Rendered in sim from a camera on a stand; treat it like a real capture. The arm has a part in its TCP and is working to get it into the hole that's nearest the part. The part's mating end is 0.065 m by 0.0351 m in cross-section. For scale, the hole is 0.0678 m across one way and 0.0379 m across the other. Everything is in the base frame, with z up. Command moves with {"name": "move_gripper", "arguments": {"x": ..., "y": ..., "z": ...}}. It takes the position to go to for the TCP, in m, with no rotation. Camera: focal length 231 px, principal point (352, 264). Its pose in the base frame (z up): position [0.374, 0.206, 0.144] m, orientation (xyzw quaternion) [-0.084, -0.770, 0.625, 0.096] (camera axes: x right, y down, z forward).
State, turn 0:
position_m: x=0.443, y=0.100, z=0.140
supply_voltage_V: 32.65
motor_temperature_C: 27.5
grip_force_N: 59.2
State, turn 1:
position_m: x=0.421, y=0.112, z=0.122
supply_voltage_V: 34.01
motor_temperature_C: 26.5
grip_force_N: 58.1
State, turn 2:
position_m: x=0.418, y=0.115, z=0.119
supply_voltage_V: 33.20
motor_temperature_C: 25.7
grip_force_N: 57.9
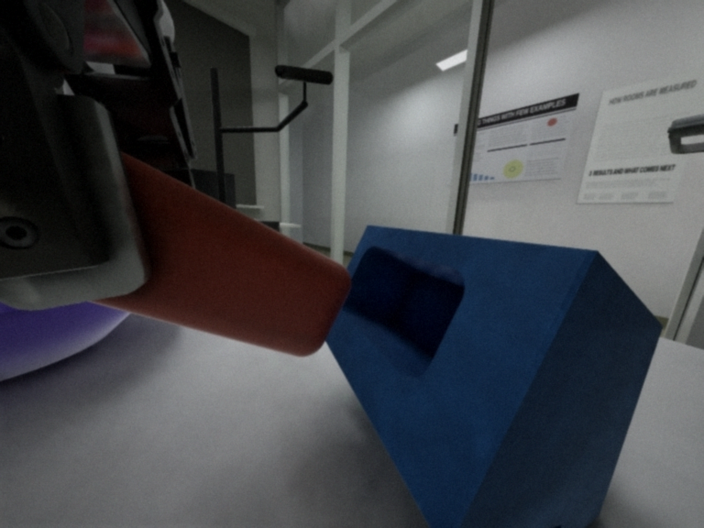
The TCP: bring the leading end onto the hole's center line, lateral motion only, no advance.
{"name": "move_gripper", "arguments": {"x": 0.409, "y": 0.133, "z": 0.132}}
